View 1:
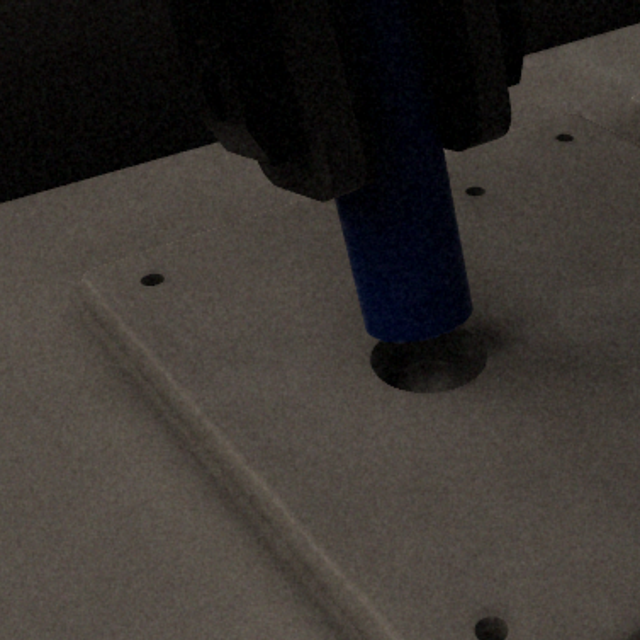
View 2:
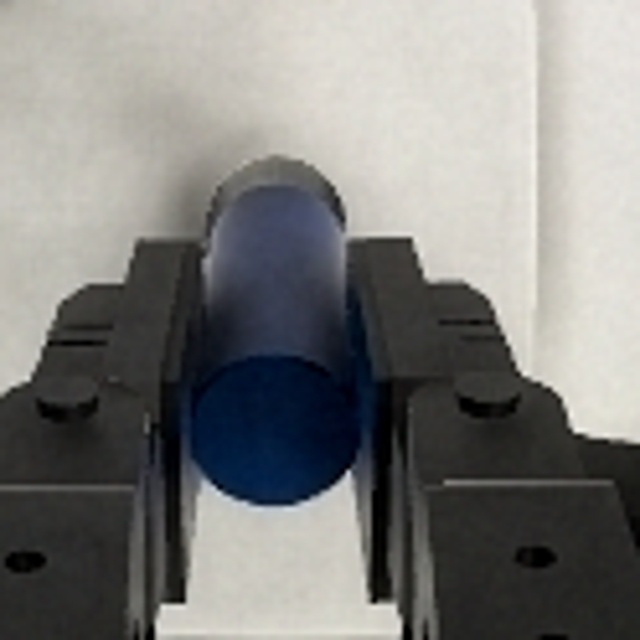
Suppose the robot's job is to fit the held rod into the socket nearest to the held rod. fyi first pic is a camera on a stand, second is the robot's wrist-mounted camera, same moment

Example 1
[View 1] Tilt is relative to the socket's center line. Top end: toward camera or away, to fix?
toward
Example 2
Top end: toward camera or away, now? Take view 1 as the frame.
away
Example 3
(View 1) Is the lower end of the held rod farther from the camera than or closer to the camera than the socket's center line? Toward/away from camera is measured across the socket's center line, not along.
Farther
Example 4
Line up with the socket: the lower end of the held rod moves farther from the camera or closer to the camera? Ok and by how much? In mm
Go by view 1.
1.4 mm closer
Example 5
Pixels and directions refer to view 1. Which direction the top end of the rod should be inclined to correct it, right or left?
It should be inclined to the right.
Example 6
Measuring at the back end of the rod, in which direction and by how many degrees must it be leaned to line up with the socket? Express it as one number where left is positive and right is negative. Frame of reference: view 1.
-9°
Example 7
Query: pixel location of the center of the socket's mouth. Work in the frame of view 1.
(429, 355)
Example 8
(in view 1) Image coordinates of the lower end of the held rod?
(419, 319)
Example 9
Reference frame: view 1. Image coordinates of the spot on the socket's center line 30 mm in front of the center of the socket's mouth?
(421, 174)
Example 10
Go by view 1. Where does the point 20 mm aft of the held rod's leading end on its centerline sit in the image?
(392, 190)
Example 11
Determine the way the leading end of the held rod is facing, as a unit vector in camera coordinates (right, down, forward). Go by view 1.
[0.15, 0.89, 0.43]
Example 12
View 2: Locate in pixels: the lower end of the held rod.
(276, 245)
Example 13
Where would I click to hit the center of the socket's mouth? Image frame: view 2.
(276, 225)
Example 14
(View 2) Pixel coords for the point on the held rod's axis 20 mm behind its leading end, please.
(275, 309)
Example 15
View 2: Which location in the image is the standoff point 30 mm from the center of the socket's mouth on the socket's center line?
(269, 255)
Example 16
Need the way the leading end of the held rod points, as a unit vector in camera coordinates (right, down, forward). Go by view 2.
[0.02, -0.21, 0.98]
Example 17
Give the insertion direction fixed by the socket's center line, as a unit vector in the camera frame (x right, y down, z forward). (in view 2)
[0.04, 0.03, 1.00]
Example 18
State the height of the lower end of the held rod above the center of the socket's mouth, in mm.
5.7
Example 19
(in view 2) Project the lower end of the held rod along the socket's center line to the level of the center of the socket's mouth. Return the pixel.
(277, 240)
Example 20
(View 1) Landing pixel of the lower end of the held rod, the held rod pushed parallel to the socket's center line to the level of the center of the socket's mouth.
(421, 350)
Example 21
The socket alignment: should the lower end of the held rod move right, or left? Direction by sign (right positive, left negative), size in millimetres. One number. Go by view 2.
-0.2
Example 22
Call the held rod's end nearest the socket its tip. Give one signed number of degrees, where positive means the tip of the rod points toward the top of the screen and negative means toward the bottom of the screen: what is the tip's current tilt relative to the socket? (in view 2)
14
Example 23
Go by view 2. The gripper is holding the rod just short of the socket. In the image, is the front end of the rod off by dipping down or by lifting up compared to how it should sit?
up
